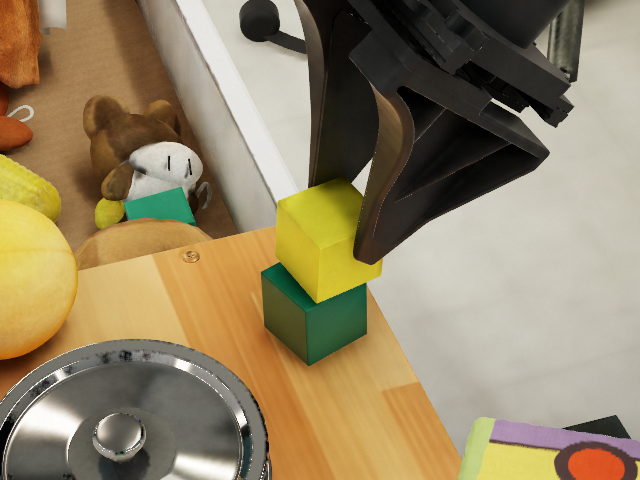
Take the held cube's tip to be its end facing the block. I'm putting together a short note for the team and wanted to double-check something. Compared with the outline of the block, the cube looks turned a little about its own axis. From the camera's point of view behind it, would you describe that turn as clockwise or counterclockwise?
Clockwise
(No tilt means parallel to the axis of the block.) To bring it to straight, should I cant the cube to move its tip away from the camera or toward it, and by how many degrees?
Tip toward the camera, 3°
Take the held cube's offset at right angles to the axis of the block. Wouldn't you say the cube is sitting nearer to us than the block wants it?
No
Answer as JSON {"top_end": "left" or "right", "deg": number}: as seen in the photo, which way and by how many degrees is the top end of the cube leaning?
{"top_end": "right", "deg": 4}
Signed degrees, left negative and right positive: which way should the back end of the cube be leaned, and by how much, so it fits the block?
-4°
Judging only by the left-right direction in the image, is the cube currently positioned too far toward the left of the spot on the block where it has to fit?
No
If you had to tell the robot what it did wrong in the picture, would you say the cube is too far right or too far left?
I'd say it's too far right.
